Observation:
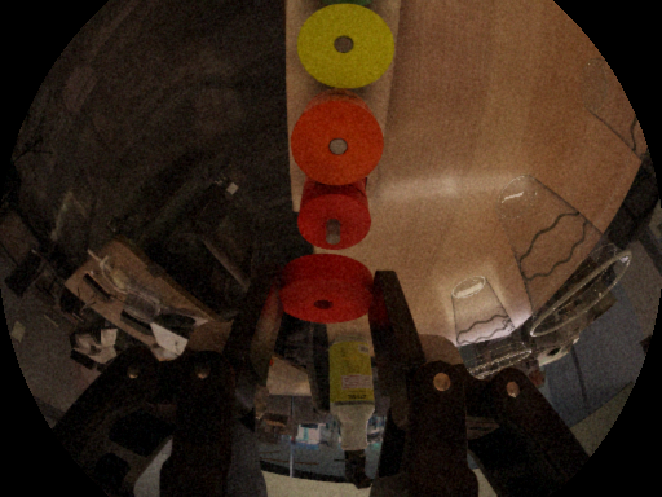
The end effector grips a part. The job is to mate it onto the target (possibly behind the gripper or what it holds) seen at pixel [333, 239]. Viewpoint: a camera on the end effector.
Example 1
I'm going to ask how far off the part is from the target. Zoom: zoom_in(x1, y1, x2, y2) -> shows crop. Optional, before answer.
zoom_in(260, 190, 410, 340)
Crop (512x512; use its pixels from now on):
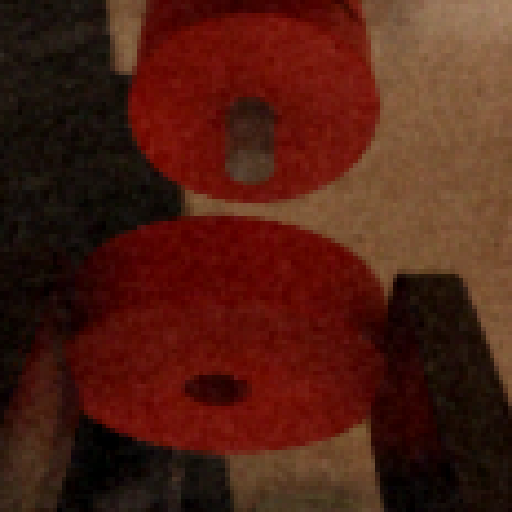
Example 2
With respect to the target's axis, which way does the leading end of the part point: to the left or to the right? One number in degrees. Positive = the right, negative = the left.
1
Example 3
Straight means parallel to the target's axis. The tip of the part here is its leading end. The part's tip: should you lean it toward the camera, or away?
away
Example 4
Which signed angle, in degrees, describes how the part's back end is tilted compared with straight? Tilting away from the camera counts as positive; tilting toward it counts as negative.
+3°
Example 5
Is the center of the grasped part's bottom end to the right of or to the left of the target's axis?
Left
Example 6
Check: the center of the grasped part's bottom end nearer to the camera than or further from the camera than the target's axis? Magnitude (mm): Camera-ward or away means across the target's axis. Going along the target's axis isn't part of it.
0.0 mm
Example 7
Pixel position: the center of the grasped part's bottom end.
(226, 313)
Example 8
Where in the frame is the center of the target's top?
(250, 168)
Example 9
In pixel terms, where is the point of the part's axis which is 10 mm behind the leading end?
(223, 390)
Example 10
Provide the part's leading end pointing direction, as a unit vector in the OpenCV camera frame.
[0.02, -0.76, 0.65]
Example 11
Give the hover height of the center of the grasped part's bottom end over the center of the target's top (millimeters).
23.9
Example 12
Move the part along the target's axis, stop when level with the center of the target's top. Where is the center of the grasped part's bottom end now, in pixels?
(230, 168)
